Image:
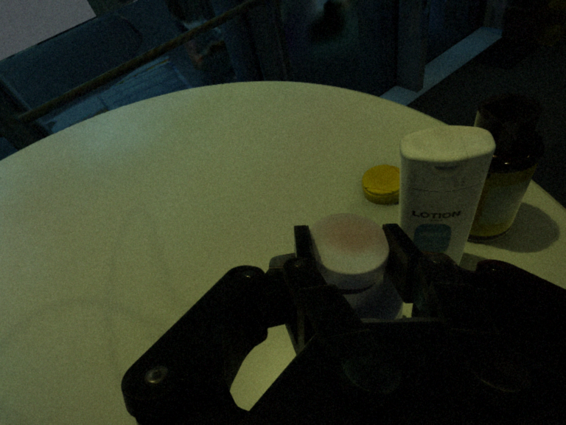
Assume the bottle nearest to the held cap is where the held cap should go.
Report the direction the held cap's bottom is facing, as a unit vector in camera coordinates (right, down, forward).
[0.04, 0.74, 0.68]

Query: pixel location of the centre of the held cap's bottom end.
(345, 256)

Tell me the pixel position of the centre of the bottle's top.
(347, 263)

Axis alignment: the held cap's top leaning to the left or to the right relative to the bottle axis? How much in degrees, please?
Right, 11°

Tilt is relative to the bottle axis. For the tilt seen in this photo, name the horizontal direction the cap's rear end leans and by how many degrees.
Right, 11°

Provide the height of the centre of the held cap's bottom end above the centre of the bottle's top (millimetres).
6.8 mm

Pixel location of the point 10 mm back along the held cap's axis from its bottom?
(347, 243)

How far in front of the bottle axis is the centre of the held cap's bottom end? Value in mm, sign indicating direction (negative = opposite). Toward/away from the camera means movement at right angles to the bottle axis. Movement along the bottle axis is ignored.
-0.1

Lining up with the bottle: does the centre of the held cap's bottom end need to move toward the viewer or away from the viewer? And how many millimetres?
Toward, 0.1 mm

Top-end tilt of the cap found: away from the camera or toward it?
The top end is tilted 6° away from the camera.

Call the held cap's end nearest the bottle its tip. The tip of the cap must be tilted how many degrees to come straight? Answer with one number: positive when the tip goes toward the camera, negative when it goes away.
-6°

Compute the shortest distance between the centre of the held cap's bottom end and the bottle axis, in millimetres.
0.4 mm
